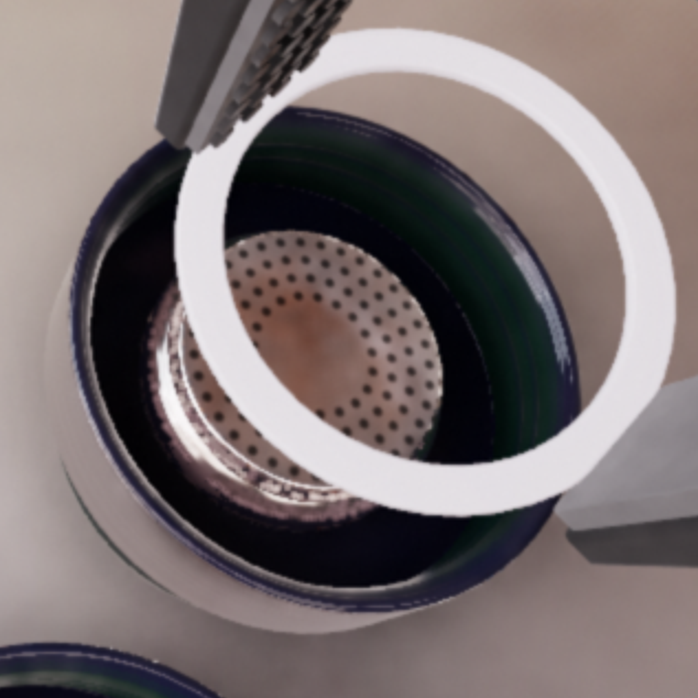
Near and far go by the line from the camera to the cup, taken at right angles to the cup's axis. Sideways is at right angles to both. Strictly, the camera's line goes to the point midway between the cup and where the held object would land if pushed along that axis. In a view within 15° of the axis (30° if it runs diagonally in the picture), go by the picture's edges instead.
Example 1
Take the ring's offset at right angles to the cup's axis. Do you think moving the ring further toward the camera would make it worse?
No
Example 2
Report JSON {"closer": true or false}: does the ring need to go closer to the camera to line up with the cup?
{"closer": true}
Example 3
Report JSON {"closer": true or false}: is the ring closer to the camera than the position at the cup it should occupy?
{"closer": false}
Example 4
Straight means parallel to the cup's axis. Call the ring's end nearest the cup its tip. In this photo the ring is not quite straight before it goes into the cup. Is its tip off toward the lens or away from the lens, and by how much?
Away from the lens, 7°
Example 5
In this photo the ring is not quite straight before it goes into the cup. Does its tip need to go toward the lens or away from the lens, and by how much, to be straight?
Toward the lens, 7°
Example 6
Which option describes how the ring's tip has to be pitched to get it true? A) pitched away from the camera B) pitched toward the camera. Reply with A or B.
B
